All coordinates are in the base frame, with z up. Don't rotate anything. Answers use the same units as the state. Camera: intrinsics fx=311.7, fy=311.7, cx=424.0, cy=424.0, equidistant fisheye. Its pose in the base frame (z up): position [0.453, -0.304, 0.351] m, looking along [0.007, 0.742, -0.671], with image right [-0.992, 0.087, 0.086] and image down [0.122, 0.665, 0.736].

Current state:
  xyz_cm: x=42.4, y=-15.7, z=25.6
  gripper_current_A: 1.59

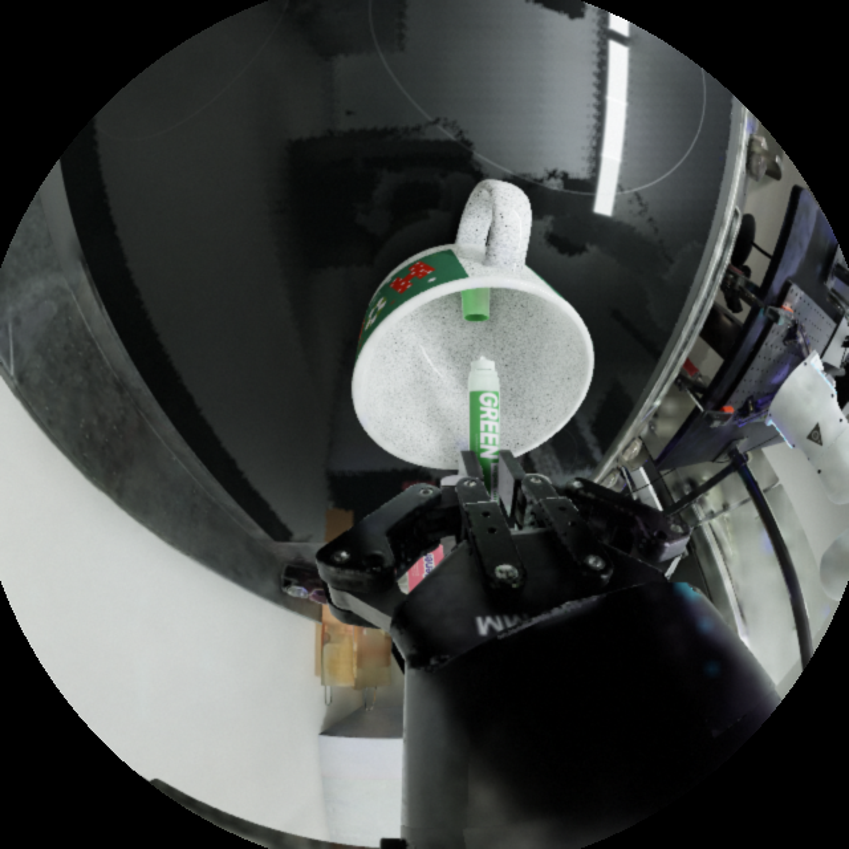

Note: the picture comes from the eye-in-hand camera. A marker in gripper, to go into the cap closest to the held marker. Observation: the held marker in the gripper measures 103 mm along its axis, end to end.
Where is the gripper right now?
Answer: x=42.4, y=-15.7, z=25.6
